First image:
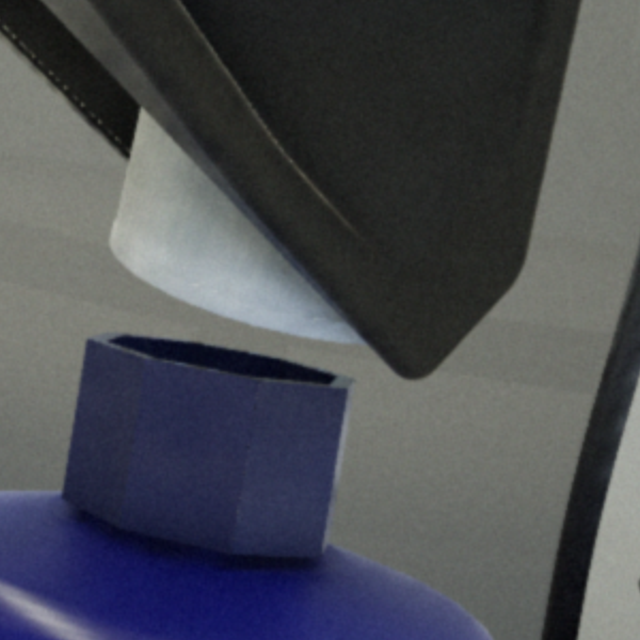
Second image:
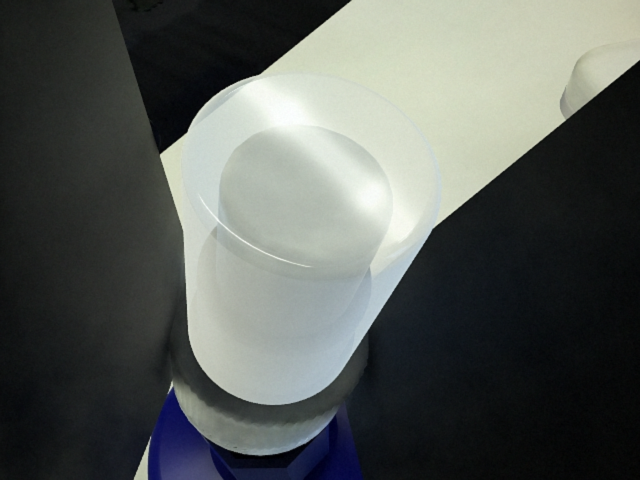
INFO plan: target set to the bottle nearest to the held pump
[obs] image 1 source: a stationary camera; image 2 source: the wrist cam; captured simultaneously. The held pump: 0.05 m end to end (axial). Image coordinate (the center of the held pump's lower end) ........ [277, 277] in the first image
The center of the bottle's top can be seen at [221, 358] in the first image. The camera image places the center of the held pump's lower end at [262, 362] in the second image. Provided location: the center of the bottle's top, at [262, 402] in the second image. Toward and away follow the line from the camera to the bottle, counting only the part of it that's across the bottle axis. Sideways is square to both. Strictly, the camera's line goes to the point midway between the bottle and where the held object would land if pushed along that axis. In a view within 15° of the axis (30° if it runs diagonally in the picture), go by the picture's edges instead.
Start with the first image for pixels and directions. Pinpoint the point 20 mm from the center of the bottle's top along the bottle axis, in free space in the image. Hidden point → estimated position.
[261, 114]
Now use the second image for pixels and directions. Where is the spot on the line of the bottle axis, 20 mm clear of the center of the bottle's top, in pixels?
[242, 348]
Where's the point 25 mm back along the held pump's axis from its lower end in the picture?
[280, 293]
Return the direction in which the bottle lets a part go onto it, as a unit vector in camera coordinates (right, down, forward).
[0.05, 0.61, 0.79]
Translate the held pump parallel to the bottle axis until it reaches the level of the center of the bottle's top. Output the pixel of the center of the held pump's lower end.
[268, 380]
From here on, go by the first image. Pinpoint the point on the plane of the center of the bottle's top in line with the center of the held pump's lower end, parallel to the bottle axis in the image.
[263, 363]
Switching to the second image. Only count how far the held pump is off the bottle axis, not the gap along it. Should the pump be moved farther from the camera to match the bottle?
No
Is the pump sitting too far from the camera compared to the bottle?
Yes
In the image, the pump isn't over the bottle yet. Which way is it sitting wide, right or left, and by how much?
Right, 2.0 mm
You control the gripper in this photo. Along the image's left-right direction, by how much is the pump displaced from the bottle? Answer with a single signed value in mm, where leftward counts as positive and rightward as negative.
-2.0 mm
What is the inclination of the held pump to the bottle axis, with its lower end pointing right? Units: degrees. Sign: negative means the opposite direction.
-10.4
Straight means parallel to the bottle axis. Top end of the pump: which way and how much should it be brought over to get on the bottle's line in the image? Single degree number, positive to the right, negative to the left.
-10.4°
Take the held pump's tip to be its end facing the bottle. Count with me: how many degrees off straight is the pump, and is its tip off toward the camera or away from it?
10.1 degrees, away from the camera.
